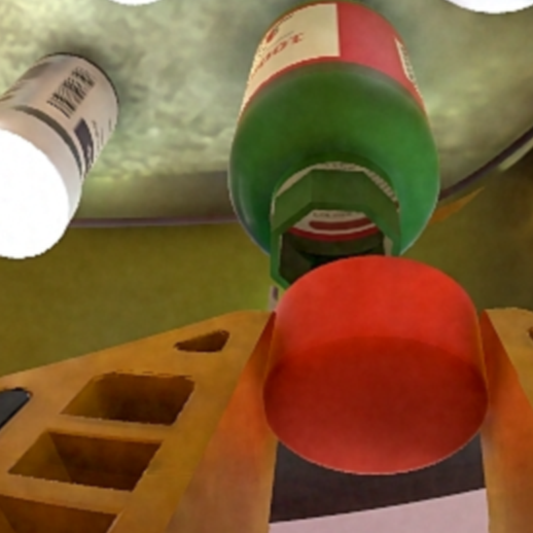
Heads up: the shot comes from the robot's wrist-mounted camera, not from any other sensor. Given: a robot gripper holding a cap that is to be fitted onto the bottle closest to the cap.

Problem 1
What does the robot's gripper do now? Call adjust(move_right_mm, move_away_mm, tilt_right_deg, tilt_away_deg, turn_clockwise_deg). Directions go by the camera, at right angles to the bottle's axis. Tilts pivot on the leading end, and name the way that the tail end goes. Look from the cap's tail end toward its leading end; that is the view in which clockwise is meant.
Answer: adjust(-5.4, 2.9, 4, -5, 0)

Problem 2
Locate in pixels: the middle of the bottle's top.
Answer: (334, 258)

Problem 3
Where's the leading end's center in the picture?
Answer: (375, 331)

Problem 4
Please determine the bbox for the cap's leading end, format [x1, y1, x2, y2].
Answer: [273, 253, 477, 395]

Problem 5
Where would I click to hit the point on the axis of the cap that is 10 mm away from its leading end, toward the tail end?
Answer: (375, 387)

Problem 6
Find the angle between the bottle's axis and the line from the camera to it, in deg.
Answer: 35°

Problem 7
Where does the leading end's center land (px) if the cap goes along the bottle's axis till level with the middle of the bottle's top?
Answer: (367, 242)

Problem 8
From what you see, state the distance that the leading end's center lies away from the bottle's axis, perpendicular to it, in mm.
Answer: 6 mm
